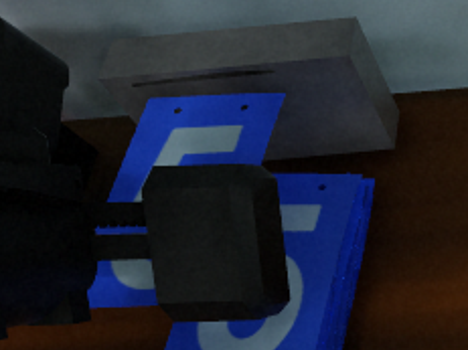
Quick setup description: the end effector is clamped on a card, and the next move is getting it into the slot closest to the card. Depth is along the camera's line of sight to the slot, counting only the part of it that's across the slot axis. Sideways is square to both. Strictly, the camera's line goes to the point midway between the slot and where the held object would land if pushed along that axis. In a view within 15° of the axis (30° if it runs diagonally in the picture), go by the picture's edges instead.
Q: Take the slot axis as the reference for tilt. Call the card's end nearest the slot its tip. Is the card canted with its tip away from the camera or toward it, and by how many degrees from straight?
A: Tip toward the camera, 3°

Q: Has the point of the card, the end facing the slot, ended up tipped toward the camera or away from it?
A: Toward the camera

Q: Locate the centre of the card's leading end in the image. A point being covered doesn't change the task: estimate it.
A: (216, 94)

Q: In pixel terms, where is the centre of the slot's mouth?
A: (202, 77)

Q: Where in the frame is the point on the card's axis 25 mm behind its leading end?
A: (205, 127)

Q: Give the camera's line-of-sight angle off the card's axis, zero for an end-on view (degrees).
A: 50

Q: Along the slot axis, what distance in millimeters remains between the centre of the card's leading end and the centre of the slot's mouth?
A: 12 mm

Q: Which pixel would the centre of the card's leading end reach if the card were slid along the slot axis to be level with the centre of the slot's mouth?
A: (220, 80)
